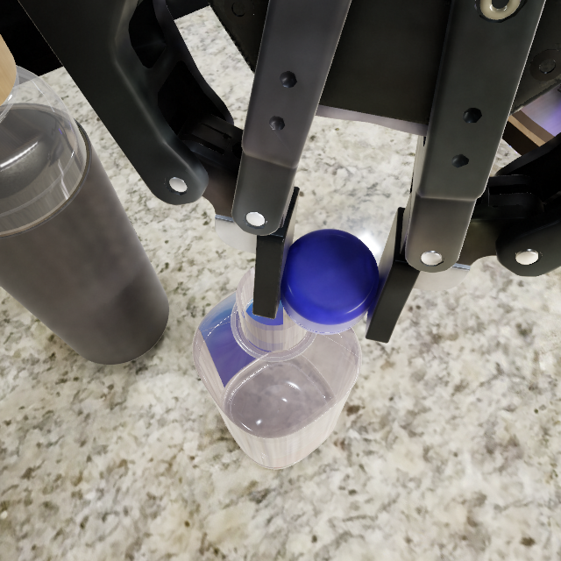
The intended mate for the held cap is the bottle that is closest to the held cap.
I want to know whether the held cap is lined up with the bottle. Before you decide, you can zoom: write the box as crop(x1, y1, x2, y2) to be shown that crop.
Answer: crop(150, 120, 460, 430)
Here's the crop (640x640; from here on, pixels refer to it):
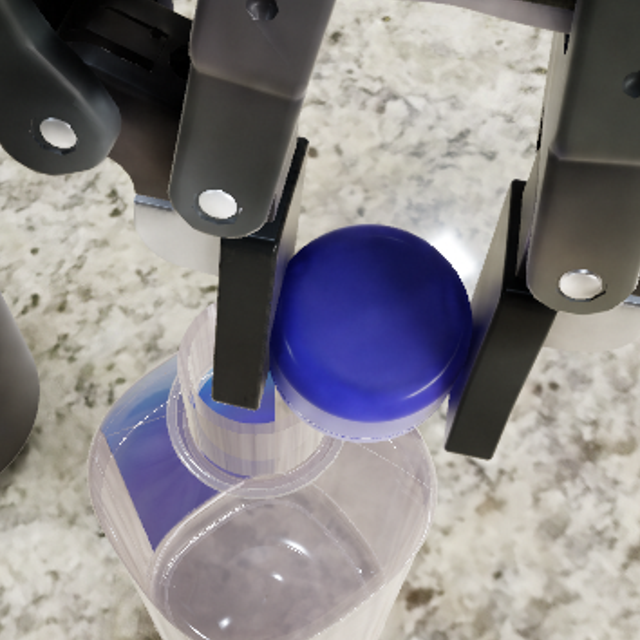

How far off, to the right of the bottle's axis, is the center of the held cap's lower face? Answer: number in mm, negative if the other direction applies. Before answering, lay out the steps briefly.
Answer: Leading end at (362, 347), bottle at (256, 360)
Gap along the axis ≈ 4.2 mm
Pushed straight on, it lands at (360, 359)
Its miss has a component of 104.3 px right
Scale that way ≈ 6.26 px/mm
Offset = 104.3 / 6.26 = 16.7 mm
Final answer: 16.7

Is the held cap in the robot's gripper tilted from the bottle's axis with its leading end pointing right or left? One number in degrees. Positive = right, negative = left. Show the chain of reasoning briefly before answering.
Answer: Leading end at (362, 347)
10 mm back along its center line: (366, 332)
If it were straight, that would be at (367, 318)
The difference has a component of 0.2 px left
At about 6.81 px/mm, that's 0.2 / 6.81 = 0.0 mm
Its rear end leans asin(0.0 / 10) = 0° that way
Final answer: 0

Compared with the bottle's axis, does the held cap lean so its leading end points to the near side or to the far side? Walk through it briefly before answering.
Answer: If it were straight, the held cap would be seen about 26° from end-on
It's seen about 13° from end-on
Its rear end leans 26 - 13 = 13° to the near side, so its leading end points to the far side
Final answer: far side

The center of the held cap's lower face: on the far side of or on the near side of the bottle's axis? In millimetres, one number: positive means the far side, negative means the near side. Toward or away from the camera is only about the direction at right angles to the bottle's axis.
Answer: 1.4

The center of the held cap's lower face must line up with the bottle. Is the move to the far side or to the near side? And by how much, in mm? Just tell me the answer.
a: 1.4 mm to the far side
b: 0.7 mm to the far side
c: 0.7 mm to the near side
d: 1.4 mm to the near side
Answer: d

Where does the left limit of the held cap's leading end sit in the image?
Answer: (267, 342)

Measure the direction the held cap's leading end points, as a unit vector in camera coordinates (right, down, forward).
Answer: [0.03, 0.24, 0.97]

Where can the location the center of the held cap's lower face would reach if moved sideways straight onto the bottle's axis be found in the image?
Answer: (255, 349)
